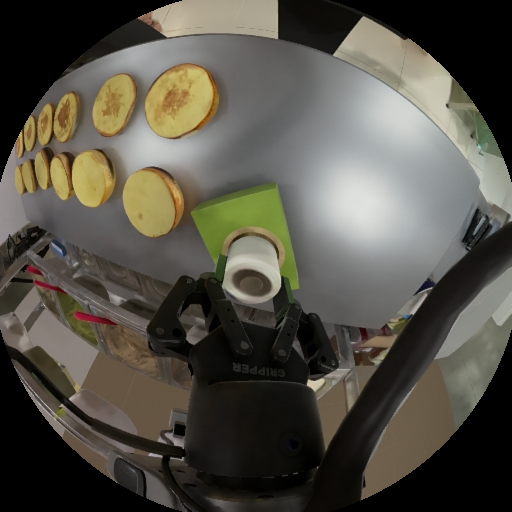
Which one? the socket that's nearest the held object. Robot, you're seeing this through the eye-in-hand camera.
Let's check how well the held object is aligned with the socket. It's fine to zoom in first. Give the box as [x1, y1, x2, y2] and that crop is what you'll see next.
[200, 200, 310, 310]
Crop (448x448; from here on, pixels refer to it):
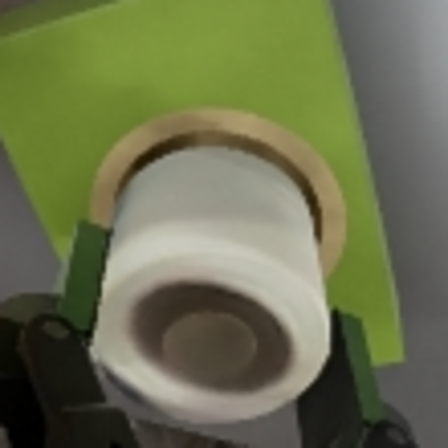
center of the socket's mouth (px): (216, 225)
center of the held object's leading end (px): (211, 234)
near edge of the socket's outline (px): (235, 133)
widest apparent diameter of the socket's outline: 211 px
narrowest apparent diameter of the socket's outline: 172 px
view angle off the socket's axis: 35 degrees
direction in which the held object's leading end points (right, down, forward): [-0.01, -0.57, 0.82]
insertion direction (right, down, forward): [0.10, -0.57, 0.81]
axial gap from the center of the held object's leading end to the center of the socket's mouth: 6.2 mm
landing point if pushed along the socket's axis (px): (214, 221)
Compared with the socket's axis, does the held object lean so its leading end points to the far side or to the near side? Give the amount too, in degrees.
far side, 2 degrees
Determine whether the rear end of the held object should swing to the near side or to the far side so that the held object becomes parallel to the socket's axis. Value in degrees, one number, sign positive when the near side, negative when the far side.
-2
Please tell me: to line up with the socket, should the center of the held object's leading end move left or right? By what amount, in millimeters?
right, 0.9 mm
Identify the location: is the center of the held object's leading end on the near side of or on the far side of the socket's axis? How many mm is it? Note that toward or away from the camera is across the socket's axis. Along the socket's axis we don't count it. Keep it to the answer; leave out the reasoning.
near side, 0.9 mm
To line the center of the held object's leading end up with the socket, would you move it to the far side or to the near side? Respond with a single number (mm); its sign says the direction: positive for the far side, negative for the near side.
0.9
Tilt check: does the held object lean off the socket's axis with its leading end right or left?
left
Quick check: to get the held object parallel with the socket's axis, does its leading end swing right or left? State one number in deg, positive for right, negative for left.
6
